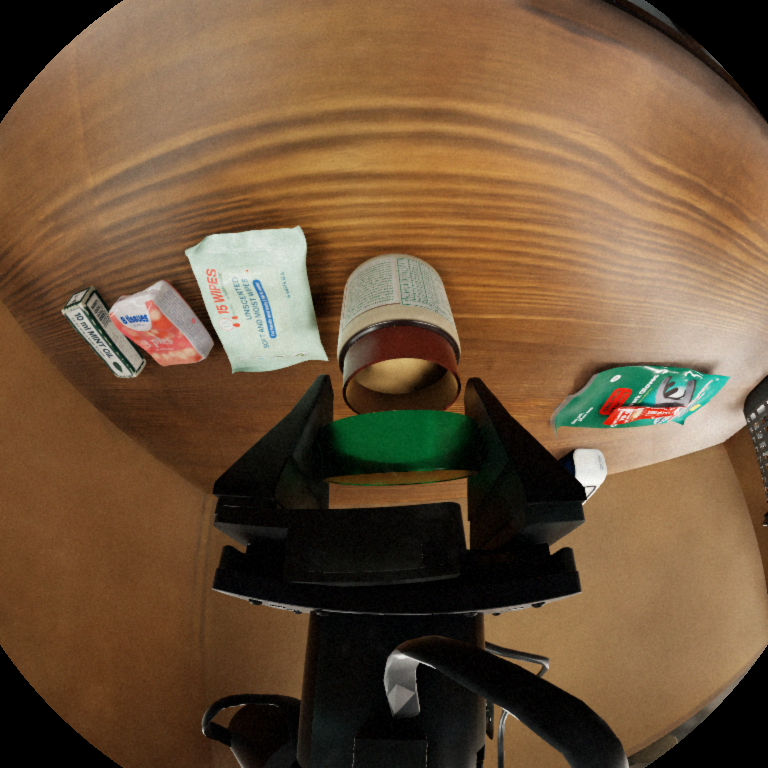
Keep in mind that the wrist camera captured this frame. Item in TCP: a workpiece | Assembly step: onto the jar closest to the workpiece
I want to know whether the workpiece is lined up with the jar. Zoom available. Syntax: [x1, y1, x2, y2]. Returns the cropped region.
[280, 300, 520, 540]
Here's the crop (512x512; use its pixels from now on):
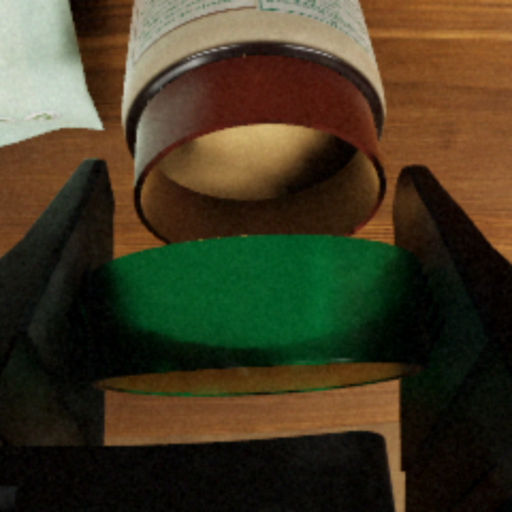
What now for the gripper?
Tilt the workpiece's rear end 14° toward the viewer, pivoting on its leading end. Shift the workpiece 3 mm to the right and 9 mm away from the viewer. Then guide it straight on.
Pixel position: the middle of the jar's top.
(260, 202)
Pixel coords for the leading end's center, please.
(255, 283)
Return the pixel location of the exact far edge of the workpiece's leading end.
(259, 314)
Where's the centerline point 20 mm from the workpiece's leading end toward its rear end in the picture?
(259, 381)
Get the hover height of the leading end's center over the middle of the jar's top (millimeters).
25 mm
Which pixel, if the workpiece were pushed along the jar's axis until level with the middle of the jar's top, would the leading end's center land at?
(248, 181)
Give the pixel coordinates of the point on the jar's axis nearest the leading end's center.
(268, 300)
